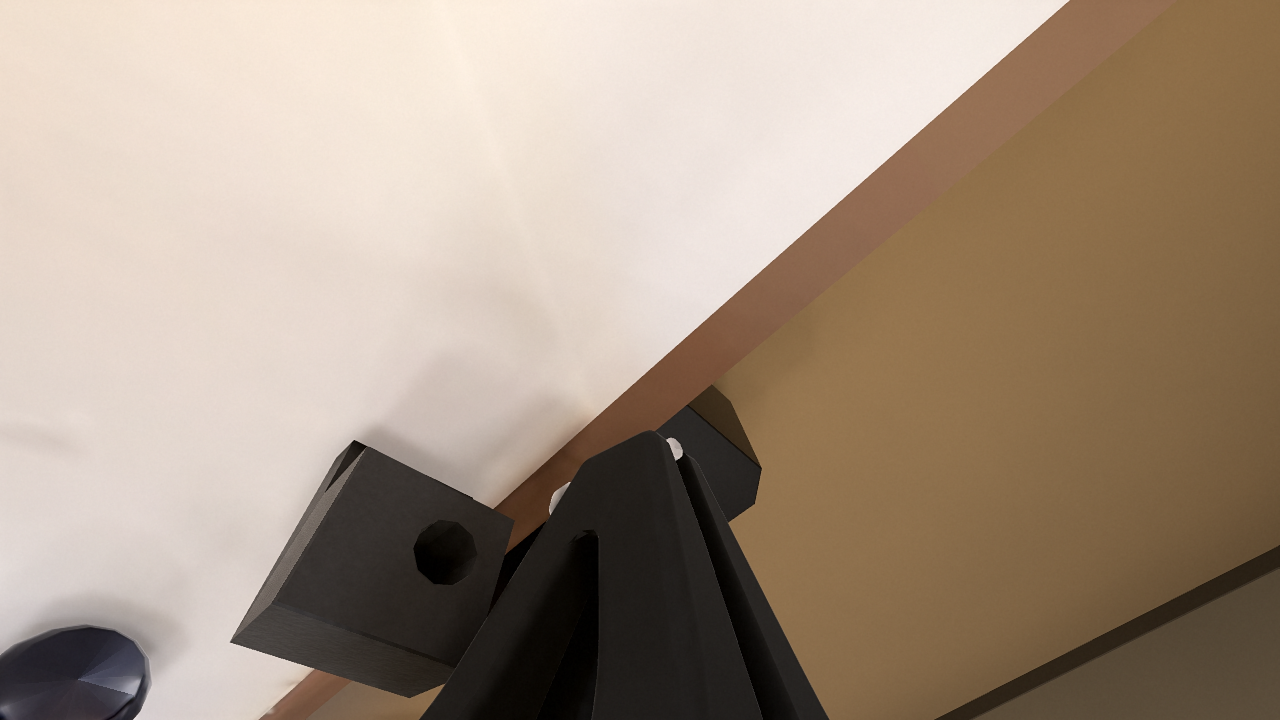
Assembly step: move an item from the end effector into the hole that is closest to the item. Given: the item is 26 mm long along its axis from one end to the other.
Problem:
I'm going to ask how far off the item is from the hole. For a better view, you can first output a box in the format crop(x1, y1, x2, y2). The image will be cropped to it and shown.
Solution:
crop(380, 440, 610, 670)
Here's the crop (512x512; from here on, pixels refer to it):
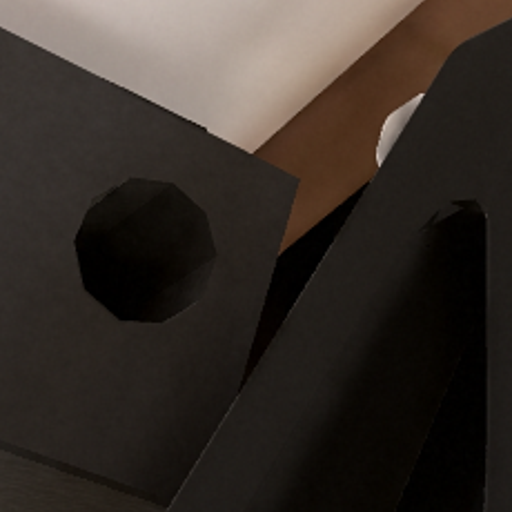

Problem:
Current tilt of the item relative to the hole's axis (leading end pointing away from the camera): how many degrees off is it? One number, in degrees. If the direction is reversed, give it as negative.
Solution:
2.0

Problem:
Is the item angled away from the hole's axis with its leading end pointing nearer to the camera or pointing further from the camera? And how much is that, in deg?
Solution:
Further, 2.0°

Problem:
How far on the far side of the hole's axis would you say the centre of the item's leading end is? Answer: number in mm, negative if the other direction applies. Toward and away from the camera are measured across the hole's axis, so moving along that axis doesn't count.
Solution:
9.0

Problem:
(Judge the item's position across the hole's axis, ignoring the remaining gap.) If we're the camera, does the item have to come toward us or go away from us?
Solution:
toward us

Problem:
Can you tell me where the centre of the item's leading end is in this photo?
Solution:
[397, 160]

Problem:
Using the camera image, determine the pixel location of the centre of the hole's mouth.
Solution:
[148, 248]

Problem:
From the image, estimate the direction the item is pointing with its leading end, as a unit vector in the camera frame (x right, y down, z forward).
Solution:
[-0.67, 0.50, 0.55]

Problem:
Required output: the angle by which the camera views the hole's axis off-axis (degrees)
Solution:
31.0°

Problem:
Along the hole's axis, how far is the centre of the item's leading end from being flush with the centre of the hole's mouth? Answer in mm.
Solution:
18.1 mm

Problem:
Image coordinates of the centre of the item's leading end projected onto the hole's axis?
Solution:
[276, 160]

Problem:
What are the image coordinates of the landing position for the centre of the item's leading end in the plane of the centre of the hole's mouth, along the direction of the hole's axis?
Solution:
[267, 242]

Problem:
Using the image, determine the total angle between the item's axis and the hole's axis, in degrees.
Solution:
2.4°
